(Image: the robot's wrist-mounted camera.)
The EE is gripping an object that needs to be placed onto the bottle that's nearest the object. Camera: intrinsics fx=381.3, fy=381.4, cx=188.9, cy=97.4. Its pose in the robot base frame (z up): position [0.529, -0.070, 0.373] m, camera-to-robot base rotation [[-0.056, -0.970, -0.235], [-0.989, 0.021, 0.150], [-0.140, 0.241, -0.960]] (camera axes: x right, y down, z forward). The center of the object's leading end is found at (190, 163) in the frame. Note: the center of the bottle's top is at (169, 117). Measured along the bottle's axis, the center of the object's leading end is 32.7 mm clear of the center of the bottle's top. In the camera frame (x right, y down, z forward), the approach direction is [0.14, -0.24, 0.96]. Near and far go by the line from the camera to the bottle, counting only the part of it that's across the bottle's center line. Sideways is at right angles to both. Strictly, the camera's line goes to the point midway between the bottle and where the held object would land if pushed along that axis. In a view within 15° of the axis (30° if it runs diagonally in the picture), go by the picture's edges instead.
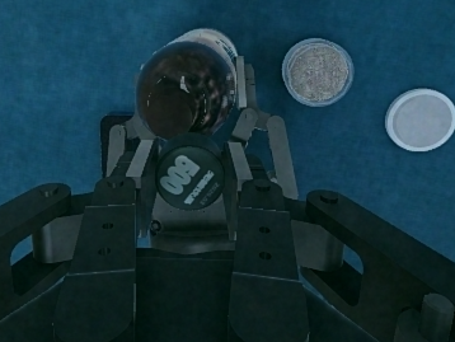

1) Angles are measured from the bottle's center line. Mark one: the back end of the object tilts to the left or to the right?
right
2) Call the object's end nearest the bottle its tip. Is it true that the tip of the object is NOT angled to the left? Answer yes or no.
no
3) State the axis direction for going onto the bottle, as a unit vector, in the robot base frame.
[0.00, 0.00, -1.00]
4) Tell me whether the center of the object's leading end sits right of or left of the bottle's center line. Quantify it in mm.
right, 18.2 mm
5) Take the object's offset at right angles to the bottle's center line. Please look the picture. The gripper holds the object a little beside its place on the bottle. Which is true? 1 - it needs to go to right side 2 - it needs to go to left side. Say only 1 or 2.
2
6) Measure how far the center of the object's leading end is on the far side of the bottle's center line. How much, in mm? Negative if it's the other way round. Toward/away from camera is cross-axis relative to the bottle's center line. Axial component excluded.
+2.3
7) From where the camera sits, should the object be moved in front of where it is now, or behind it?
in front
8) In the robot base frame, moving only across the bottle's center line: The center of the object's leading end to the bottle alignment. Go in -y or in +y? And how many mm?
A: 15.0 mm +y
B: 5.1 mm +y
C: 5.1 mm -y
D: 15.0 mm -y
A
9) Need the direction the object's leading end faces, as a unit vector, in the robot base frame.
[0.01, 0.12, -0.99]
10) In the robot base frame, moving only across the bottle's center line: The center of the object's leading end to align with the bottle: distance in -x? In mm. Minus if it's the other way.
-10.6
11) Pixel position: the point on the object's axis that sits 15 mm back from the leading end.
(189, 179)
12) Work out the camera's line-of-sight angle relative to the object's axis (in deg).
24.0°
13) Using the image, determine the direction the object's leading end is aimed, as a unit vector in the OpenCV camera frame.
[0.02, -0.25, 0.97]
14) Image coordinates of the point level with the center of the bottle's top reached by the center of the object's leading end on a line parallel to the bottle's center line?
(199, 137)
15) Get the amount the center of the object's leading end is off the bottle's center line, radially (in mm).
18.4 mm
